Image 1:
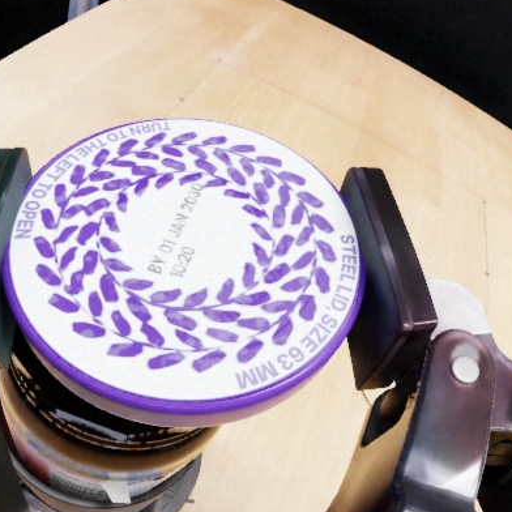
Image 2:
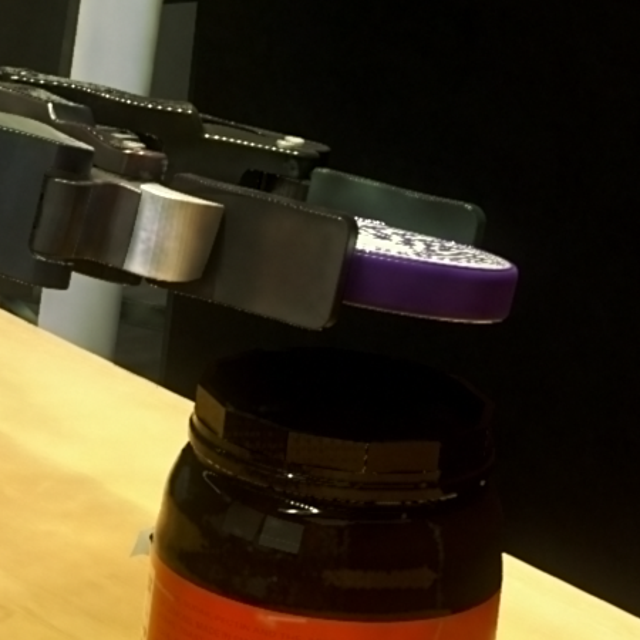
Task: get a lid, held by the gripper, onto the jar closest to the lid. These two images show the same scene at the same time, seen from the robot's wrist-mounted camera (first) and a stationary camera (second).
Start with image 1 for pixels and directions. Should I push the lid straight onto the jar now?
No. Tilt the lid's top 10.9° right, pivoting on its lower end. Shift the lid 6 mm left. Then guide it straight on.
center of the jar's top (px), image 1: (134,310)
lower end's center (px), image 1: (183,261)
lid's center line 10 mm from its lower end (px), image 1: (186,228)
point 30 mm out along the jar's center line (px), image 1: (160,232)
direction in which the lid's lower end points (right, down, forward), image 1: [-0.03, 0.71, 0.71]
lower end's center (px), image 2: (343,282)
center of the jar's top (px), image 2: (347,392)
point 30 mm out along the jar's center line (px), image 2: (364,248)
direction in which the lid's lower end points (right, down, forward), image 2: [-0.21, 0.97, 0.14]
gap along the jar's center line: 24 mm
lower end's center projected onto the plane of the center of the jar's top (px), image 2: (329,398)
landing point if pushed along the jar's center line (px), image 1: (158,318)
